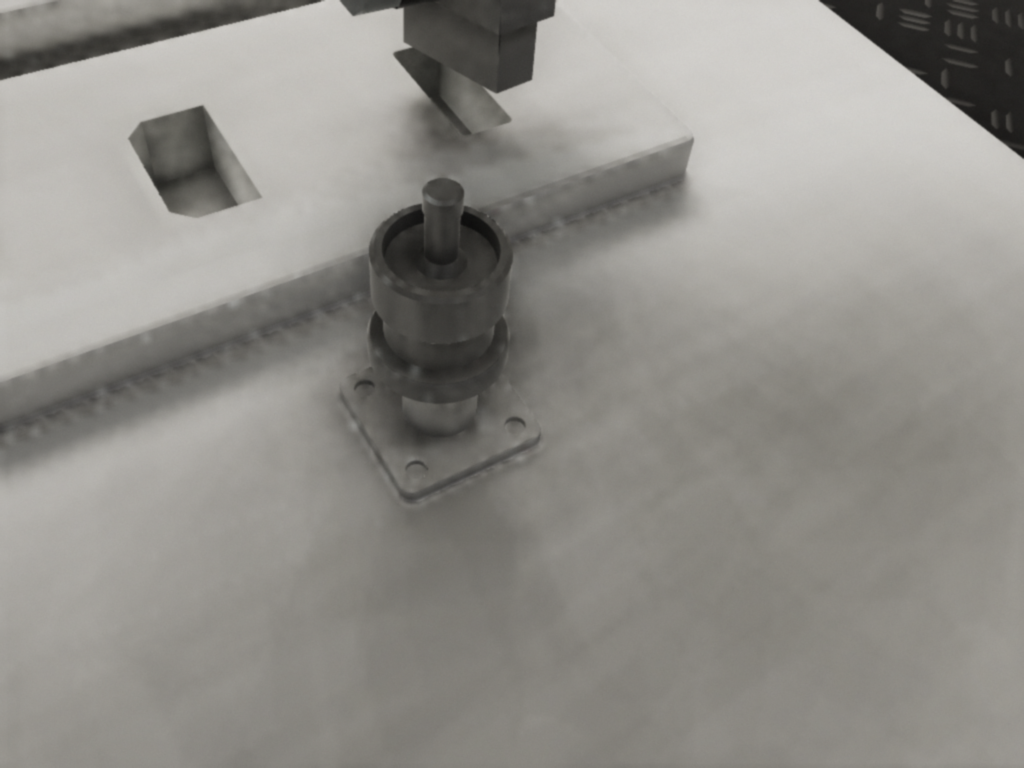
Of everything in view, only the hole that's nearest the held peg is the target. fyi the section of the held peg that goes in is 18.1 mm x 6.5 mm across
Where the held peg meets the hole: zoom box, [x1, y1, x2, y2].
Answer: [330, 0, 640, 310]
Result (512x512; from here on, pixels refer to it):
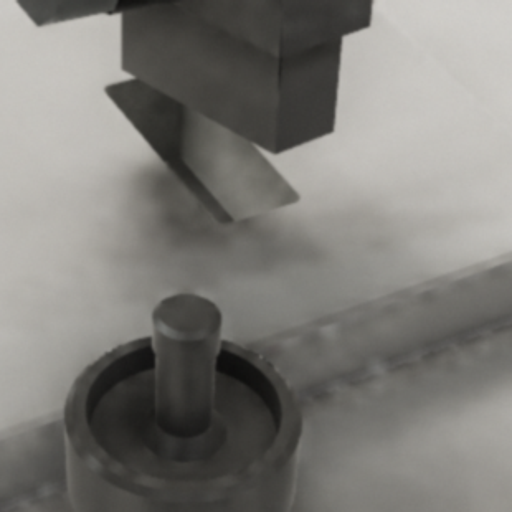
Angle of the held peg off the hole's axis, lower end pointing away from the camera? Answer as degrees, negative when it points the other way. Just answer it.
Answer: -9
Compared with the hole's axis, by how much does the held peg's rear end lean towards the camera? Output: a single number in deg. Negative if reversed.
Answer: -9
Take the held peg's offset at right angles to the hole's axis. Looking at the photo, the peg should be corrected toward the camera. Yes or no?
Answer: No
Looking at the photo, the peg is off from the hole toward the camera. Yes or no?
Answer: Yes
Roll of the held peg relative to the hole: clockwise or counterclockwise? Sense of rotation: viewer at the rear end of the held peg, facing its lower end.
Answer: Counterclockwise
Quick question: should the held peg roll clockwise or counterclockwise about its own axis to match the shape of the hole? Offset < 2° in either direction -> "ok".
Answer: Clockwise
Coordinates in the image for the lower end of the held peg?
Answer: x=225, y=99
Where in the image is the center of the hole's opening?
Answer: x=199, y=141
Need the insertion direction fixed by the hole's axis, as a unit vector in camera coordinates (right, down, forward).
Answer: [-0.08, 0.61, 0.79]
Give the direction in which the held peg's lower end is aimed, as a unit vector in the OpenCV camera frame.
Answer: [-0.07, 0.73, 0.68]
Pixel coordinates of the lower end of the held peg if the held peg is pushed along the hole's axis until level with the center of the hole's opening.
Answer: x=221, y=172
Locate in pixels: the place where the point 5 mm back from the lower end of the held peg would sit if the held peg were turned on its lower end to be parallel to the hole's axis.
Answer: x=228, y=43
